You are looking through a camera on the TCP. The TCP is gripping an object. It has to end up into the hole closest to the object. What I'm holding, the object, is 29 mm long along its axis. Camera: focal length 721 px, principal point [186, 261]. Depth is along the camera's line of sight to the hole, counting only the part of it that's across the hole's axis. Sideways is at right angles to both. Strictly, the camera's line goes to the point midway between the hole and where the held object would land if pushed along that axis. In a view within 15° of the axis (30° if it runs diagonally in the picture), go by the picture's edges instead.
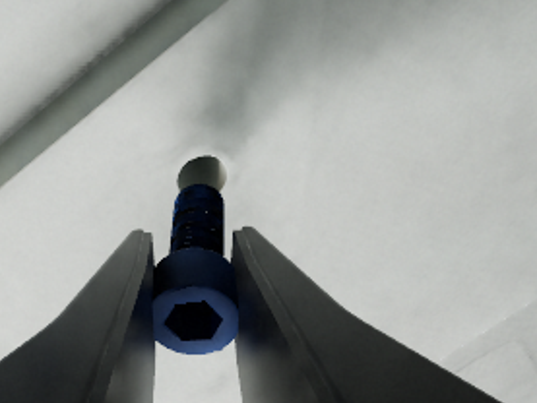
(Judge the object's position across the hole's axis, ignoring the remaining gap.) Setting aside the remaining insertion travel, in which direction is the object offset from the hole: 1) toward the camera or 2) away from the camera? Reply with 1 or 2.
1
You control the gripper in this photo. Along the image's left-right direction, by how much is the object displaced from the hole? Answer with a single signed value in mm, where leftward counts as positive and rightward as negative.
+2 mm
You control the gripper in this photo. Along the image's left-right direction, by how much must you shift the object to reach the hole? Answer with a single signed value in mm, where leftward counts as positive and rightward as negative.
-2 mm
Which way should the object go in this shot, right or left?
It should go right.
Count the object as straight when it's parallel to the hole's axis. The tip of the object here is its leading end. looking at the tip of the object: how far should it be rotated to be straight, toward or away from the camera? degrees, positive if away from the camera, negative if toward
-6.1°
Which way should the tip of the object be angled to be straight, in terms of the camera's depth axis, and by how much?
Toward the camera, 6.1°
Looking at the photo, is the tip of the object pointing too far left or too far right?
It's pointing too far right.
